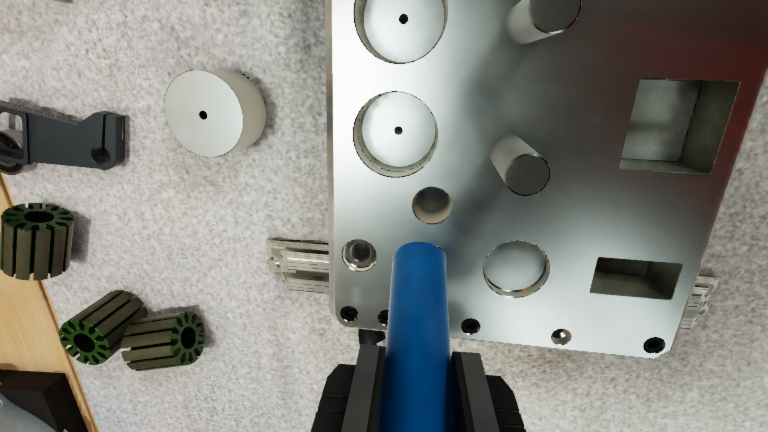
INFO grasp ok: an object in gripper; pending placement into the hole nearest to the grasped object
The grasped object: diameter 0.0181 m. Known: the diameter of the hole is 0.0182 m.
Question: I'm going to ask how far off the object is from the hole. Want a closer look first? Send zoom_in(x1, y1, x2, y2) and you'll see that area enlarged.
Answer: zoom_in(210, 22, 620, 432)
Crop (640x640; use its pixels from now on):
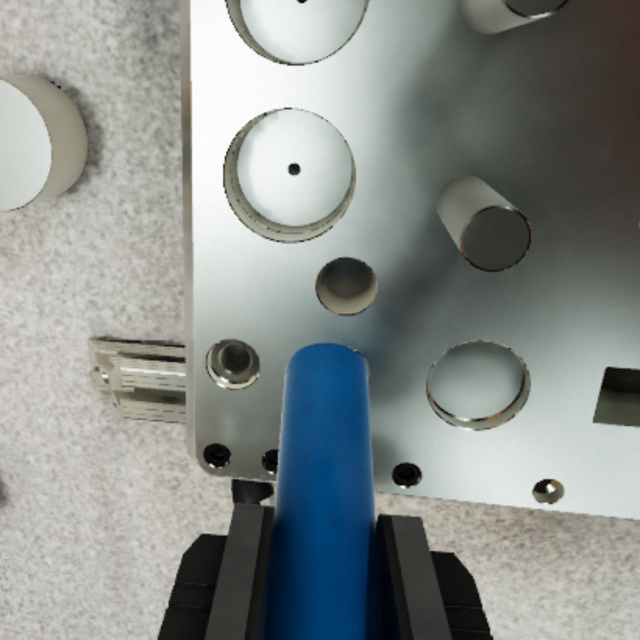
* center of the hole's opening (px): [346, 286]
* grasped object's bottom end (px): [326, 370]
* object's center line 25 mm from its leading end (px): [324, 466]
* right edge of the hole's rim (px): [376, 289]
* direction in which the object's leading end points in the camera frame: [0.08, -0.66, 0.75]
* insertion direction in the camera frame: [0.13, -0.34, 0.93]
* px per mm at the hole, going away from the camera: 3.1
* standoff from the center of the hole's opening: 60 mm
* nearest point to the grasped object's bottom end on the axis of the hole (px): [341, 371]
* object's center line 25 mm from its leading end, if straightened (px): [319, 429]
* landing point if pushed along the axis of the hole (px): [335, 285]
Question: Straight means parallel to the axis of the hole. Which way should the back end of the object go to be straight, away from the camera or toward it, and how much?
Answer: Toward the camera, 21 degrees.
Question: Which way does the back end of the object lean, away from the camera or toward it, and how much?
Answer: Away from the camera, 21 degrees.
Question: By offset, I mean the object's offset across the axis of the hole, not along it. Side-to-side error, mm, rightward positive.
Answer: -3 mm
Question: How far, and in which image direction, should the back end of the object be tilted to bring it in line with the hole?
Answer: 4° to the left
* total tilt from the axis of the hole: 22°
